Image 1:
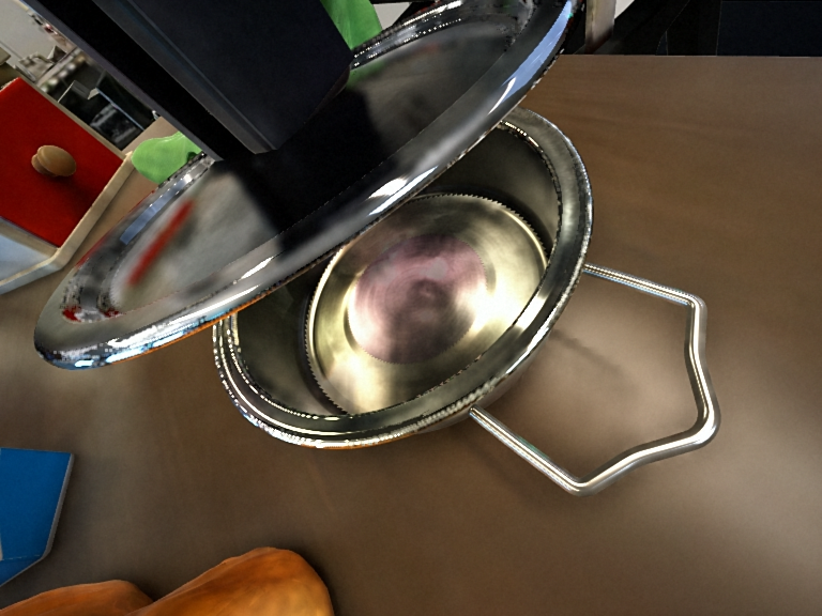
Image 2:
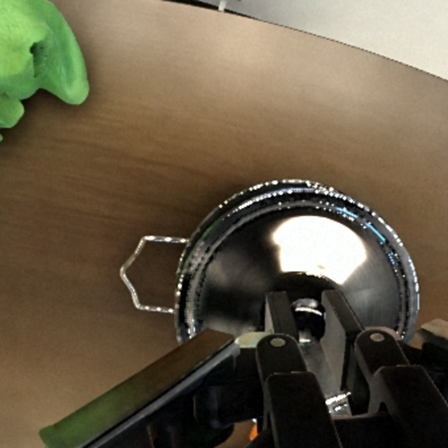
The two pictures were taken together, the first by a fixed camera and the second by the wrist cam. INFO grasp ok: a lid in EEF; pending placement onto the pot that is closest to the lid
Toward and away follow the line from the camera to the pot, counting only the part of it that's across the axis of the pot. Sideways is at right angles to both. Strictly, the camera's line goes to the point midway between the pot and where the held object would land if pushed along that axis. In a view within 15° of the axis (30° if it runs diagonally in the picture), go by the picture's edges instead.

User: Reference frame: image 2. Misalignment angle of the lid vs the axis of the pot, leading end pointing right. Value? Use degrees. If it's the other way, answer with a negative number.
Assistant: +7.3
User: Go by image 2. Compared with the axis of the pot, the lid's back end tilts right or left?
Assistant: left
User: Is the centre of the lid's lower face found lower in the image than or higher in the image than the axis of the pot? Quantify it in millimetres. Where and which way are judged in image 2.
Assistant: 0 mm
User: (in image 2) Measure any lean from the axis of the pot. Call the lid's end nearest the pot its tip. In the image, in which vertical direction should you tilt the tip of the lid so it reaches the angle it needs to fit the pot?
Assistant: Up
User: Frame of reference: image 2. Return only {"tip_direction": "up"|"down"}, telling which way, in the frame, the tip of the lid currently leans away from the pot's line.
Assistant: {"tip_direction": "down"}
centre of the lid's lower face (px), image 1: [295, 145]
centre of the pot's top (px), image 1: [364, 232]
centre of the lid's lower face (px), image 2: [300, 314]
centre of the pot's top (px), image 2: [288, 293]
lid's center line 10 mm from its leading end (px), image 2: [304, 321]
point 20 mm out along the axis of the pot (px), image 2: [300, 310]
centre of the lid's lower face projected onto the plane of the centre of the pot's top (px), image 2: [285, 292]
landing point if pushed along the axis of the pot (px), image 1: [362, 229]
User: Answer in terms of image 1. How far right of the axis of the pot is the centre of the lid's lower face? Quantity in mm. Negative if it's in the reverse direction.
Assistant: 0
